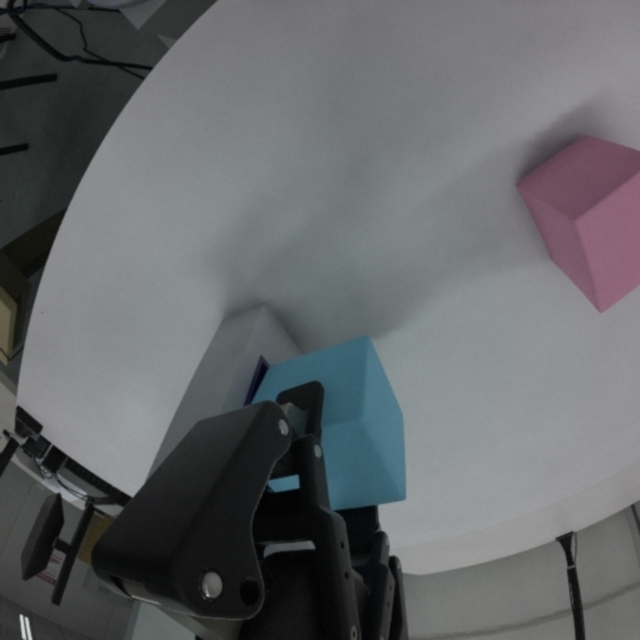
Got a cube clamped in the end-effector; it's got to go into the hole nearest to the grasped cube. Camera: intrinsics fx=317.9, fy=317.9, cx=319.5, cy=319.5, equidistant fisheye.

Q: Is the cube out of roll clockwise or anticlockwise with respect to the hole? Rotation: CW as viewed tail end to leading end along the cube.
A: clockwise
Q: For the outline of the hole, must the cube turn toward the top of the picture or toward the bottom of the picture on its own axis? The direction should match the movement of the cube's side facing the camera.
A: down
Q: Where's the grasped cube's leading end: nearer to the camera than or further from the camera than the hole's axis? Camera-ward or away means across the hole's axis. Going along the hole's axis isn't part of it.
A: nearer
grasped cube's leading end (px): (281, 439)
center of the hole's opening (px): (280, 434)
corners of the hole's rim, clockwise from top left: (262, 361), (312, 420), (300, 503), (233, 454)
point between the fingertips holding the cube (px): (332, 429)
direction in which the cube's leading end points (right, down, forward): [-0.89, 0.32, 0.33]
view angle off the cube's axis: 58 degrees
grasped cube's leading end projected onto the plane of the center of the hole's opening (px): (274, 440)
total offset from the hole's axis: 8 mm
